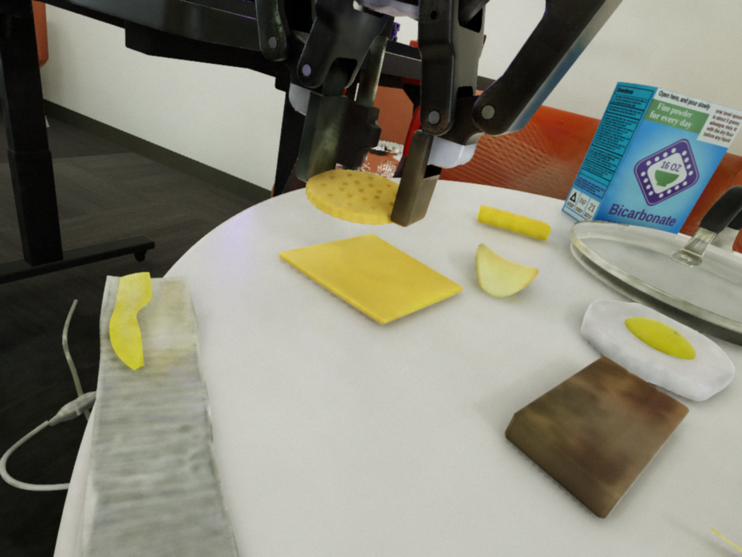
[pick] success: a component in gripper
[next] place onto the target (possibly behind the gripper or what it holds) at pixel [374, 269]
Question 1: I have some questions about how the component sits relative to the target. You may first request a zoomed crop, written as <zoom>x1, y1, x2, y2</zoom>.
<zoom>150, 90, 550, 490</zoom>
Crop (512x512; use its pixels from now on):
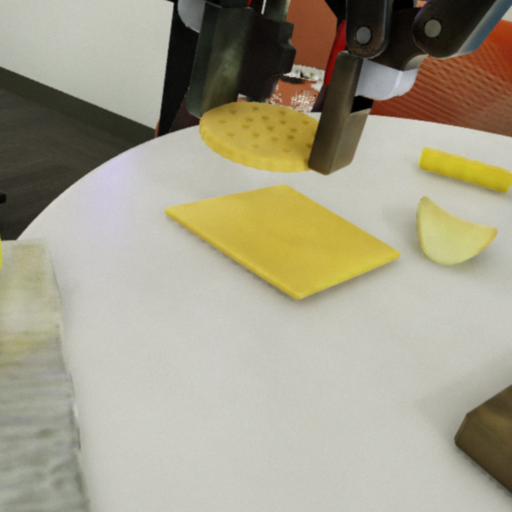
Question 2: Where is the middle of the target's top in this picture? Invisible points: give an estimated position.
[287, 229]
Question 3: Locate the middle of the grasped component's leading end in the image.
[267, 139]
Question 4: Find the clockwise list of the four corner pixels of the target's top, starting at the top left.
[163, 205], [282, 182], [404, 252], [295, 298]
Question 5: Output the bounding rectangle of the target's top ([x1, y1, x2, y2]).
[163, 182, 404, 298]
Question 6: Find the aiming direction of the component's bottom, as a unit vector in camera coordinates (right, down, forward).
[-0.19, 0.81, 0.56]
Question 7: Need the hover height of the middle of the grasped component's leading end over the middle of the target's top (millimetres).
31.1
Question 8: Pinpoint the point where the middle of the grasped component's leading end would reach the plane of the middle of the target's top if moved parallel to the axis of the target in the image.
[249, 218]
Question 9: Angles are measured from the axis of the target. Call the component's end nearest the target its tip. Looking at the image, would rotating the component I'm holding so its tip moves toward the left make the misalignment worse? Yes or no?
No
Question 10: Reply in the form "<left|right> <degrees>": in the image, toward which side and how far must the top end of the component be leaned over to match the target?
right 2
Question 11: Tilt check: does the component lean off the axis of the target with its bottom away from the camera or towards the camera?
away
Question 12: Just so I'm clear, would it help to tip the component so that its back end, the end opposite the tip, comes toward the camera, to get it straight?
No
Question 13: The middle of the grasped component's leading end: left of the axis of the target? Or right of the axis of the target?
left
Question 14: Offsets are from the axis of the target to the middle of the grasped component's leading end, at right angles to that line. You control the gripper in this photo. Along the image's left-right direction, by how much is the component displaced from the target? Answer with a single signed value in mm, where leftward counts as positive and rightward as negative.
+14.7 mm
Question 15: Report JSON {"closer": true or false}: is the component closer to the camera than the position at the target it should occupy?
{"closer": false}
